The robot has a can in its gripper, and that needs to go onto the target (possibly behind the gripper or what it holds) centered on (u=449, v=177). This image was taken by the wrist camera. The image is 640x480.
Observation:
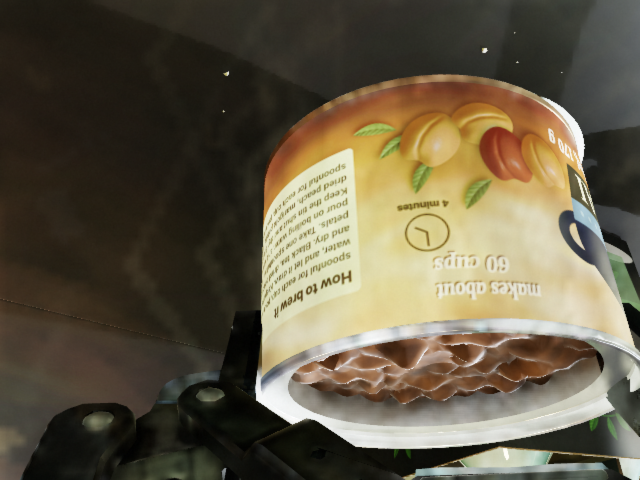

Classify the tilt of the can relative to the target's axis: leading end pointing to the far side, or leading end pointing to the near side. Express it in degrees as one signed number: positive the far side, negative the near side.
0
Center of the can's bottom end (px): (416, 185)
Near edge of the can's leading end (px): (395, 78)
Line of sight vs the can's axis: 55 deg
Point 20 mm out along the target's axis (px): (459, 238)
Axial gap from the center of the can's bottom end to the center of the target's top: 2 mm
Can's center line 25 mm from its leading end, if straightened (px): (427, 265)
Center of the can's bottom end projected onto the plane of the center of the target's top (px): (415, 178)
